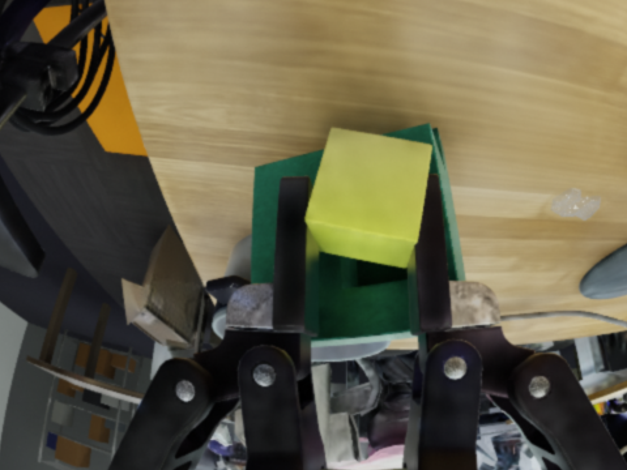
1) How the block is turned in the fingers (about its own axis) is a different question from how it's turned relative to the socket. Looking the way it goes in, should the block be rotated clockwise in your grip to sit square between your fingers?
No

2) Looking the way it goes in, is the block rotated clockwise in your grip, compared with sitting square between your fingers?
Yes

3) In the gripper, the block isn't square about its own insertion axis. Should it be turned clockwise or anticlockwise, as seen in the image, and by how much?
anticlockwise, 12°

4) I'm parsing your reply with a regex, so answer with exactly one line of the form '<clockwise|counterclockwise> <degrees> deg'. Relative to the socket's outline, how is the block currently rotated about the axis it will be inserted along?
clockwise 17 deg

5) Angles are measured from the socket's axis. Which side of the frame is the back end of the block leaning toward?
Right

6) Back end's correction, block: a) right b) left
b

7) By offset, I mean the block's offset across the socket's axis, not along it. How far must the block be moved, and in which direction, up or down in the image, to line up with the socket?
4.7 mm down

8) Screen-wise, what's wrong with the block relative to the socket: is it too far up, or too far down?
It's too far up on the screen.

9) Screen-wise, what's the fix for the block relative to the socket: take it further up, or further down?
Take it further down on the screen.
